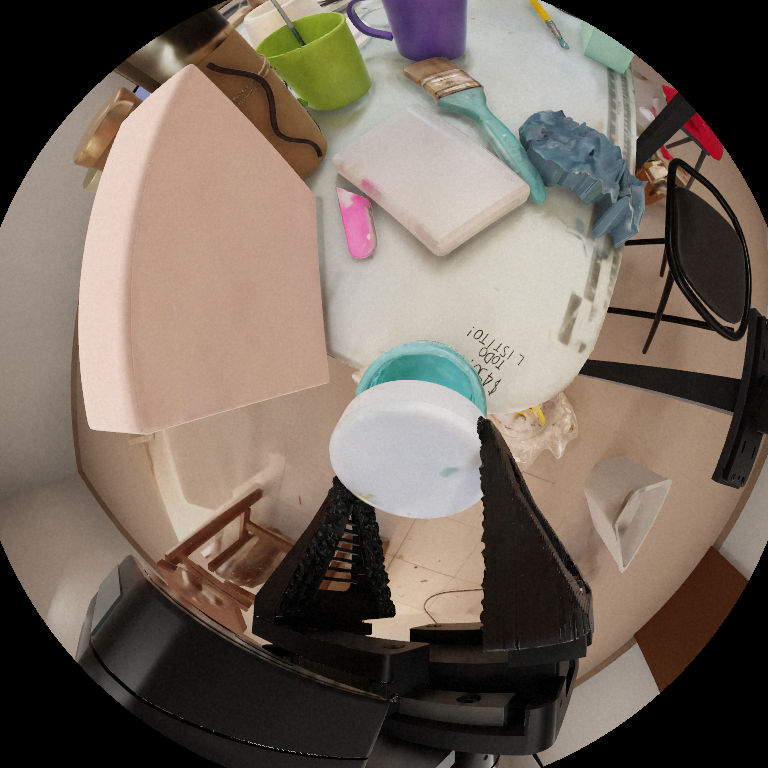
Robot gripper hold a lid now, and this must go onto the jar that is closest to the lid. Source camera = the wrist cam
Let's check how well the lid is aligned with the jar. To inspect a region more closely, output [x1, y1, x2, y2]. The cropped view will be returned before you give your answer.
[270, 220, 600, 550]
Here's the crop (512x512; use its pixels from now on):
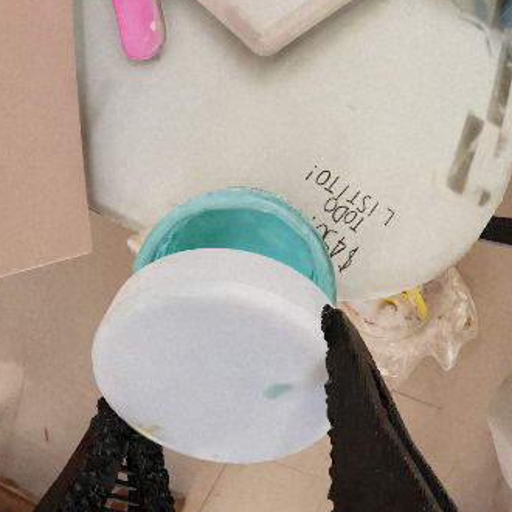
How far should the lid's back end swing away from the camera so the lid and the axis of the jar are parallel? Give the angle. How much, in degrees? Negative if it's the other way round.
-24
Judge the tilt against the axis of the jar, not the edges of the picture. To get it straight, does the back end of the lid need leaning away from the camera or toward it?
Toward the camera
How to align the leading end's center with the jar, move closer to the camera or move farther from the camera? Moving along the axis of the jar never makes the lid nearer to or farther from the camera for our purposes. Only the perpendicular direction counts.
Closer
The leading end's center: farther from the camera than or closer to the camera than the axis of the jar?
Farther
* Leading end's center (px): x=224, y=352
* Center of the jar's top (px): x=231, y=299
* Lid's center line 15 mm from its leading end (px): x=215, y=391
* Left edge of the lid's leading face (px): x=109, y=319
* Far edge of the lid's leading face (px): x=198, y=419
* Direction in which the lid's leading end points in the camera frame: [0.23, -0.52, 0.82]
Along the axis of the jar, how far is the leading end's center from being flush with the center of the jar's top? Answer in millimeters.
Can't tell exactly from nearly end-on: probably 14 to 29 mm. A look from the side would settle it.
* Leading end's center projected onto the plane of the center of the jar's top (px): x=229, y=335
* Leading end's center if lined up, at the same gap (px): x=227, y=312
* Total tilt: 25°
